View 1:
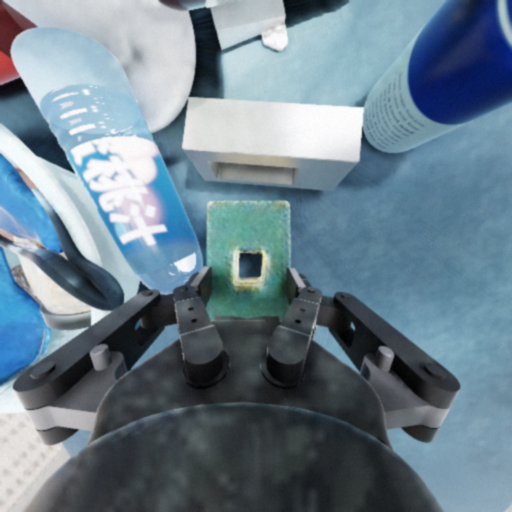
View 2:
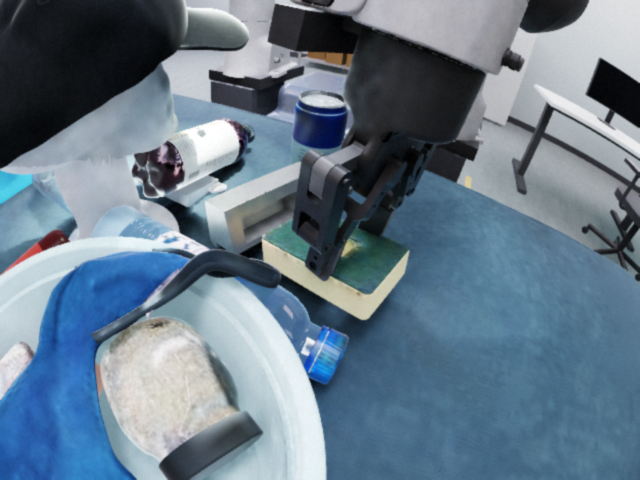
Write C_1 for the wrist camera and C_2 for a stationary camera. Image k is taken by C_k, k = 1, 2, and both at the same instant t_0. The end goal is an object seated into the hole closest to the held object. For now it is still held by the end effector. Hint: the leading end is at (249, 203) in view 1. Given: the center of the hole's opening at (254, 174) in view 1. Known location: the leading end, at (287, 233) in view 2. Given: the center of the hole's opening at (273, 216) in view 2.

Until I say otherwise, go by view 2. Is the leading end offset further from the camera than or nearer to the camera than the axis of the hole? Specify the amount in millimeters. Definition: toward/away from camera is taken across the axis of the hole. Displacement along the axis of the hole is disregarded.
5 mm further
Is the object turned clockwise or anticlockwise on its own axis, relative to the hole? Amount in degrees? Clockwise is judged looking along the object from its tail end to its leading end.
3° clockwise
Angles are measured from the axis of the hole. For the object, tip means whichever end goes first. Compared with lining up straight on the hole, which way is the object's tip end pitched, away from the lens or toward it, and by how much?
Toward the lens, 8°
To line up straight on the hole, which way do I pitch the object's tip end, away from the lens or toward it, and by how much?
Away from the lens, 8°
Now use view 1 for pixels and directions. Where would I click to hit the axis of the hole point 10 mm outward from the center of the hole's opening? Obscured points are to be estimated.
(252, 185)
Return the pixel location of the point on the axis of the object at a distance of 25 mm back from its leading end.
(249, 231)
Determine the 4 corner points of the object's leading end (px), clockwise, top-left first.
(208, 199), (289, 199), (283, 207), (215, 207)
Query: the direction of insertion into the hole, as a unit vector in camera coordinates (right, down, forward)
[0.10, -0.99, 0.04]
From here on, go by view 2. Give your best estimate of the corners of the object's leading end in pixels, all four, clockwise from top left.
(260, 235), (310, 207), (310, 231), (262, 260)
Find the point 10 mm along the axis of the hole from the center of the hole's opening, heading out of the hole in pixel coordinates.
(279, 218)
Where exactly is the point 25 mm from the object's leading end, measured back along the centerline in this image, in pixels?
(307, 242)
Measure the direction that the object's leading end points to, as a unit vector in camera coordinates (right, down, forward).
[-0.78, -0.36, 0.52]
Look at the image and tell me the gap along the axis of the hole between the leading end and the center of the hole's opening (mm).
23
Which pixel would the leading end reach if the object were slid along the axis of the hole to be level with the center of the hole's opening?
(272, 226)
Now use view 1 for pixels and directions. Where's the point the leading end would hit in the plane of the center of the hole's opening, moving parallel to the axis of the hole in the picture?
(251, 179)
